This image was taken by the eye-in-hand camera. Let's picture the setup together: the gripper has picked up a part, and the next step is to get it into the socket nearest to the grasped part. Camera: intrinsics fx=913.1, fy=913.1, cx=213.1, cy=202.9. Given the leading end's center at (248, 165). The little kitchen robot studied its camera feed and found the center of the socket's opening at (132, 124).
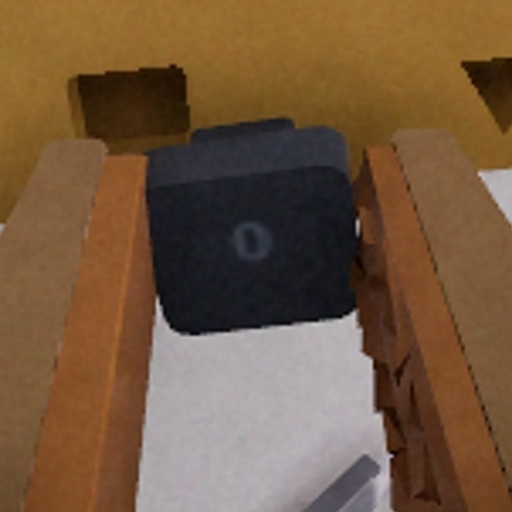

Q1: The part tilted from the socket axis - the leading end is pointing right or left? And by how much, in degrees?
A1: Right, 4 degrees
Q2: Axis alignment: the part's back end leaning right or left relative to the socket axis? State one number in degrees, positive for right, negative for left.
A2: -4
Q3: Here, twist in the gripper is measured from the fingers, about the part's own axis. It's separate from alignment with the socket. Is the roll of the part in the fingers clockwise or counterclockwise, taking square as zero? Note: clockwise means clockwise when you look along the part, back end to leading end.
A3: Counterclockwise
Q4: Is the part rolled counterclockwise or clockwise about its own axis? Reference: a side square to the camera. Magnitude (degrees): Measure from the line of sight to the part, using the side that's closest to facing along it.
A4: Counterclockwise, 6 degrees
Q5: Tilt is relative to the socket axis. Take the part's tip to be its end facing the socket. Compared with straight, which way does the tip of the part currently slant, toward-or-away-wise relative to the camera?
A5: Toward the camera
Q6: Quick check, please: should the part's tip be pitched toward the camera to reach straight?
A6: No
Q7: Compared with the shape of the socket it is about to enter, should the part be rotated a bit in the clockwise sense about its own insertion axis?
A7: Yes
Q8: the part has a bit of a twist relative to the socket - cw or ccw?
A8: ccw
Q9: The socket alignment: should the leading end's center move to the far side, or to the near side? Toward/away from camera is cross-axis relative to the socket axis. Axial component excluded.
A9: Near side
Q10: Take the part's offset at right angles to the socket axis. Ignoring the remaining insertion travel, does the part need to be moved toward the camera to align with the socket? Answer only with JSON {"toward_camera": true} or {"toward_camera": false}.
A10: {"toward_camera": true}
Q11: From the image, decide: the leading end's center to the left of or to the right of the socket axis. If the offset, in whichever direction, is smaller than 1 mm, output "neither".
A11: Right
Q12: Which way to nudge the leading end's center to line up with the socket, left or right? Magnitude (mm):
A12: Left, 9.3 mm
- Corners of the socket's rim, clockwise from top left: (64, 77), (183, 64), (195, 169), (83, 181)
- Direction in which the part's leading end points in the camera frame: [0.00, -0.62, 0.79]
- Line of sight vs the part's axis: 36 degrees
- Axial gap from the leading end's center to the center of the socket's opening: 1.3 mm
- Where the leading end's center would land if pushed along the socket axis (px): (246, 157)
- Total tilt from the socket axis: 8 degrees
